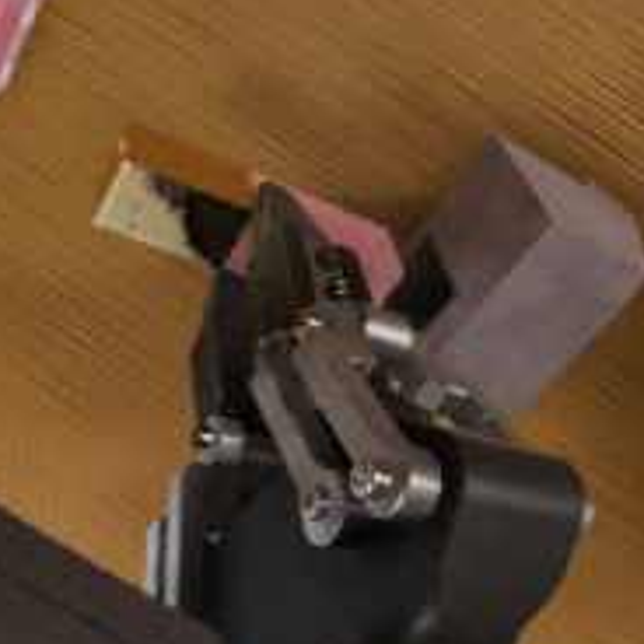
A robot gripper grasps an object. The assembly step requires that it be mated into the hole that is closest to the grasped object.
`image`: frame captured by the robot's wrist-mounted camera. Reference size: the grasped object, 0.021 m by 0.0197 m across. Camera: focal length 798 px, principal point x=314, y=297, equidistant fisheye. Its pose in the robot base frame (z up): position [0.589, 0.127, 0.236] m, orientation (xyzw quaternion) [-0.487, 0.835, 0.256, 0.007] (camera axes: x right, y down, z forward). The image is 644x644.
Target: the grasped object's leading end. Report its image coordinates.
x=377, y=276

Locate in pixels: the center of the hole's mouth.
x=416, y=294

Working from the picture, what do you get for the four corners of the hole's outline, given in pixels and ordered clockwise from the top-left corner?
x=428, y=235, x=455, y=293, x=403, y=354, x=381, y=294

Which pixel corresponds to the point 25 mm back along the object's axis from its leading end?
x=302, y=245

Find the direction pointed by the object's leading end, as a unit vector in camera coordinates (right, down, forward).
[0.84, 0.31, 0.45]

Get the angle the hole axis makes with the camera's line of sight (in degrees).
56

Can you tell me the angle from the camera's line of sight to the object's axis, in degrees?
60

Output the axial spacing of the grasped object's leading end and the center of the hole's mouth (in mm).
9.4

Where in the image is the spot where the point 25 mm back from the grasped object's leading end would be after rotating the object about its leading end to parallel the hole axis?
x=302, y=247

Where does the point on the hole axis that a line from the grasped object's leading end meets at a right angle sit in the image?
x=389, y=283

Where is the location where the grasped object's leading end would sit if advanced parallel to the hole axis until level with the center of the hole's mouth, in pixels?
x=403, y=286

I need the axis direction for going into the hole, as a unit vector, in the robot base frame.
[-0.79, -0.36, -0.49]

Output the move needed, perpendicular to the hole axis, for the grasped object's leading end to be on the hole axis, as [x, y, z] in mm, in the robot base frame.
[-1.8, -4.1, 5.9]

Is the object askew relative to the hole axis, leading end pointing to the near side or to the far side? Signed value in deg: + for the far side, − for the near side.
-1

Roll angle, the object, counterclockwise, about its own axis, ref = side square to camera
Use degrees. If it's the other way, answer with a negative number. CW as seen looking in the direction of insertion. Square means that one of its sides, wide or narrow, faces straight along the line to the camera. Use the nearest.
-30

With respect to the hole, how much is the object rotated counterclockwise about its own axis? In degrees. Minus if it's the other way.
0

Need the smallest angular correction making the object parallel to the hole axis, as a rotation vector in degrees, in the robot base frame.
[0, -1, 0]

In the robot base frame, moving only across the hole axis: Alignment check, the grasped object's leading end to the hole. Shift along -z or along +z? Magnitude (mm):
5.9 mm +z

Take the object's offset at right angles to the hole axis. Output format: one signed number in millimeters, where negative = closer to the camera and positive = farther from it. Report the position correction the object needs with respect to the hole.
-7.4

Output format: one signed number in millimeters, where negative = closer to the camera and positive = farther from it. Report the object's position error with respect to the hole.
7.4

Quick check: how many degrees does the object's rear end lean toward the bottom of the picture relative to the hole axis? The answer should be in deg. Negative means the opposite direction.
-1
